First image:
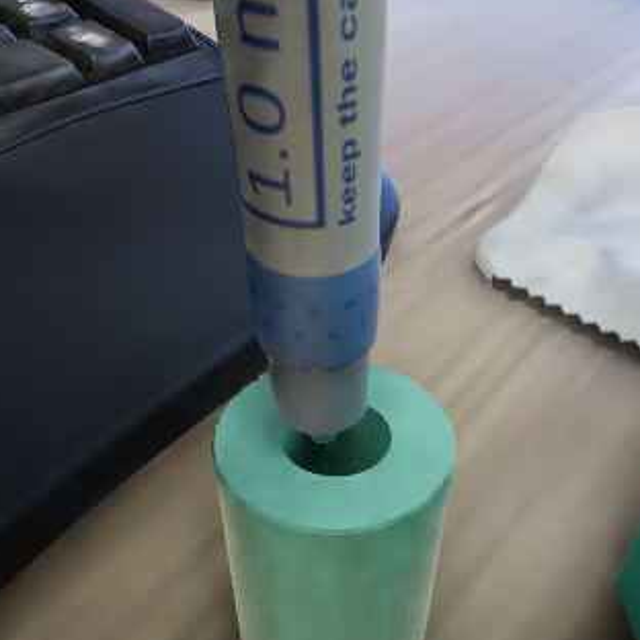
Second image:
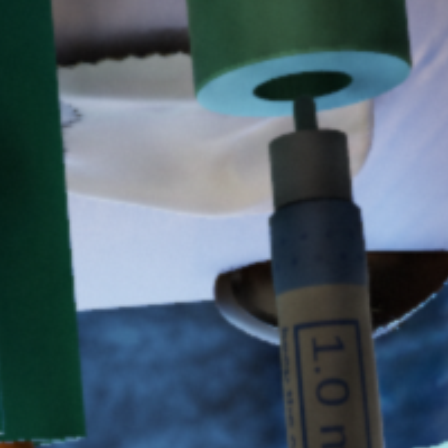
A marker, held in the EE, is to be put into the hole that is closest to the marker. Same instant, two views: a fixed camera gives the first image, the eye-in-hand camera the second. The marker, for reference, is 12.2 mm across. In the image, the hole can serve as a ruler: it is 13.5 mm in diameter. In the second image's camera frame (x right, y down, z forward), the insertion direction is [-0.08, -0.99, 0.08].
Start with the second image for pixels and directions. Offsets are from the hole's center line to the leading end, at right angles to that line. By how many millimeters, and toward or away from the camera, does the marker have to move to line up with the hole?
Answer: 3.1 mm away from the camera.
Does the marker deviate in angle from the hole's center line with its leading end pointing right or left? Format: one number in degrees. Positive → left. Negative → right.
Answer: -0.3
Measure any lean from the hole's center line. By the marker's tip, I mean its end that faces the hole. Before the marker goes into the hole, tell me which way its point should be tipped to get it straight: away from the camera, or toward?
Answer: Toward
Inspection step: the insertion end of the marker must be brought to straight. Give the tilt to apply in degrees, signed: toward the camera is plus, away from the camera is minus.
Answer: 3.7°
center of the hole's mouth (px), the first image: [335, 435]
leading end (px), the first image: [323, 439]
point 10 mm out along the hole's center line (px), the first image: [336, 371]
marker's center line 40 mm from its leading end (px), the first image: [306, 89]
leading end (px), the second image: [303, 94]
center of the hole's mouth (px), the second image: [302, 86]
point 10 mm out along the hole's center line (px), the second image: [309, 158]
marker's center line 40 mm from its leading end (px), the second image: [330, 391]
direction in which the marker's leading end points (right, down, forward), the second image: [-0.06, -0.99, 0.14]
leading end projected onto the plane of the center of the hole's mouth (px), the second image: [301, 80]
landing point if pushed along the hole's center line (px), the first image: [323, 451]
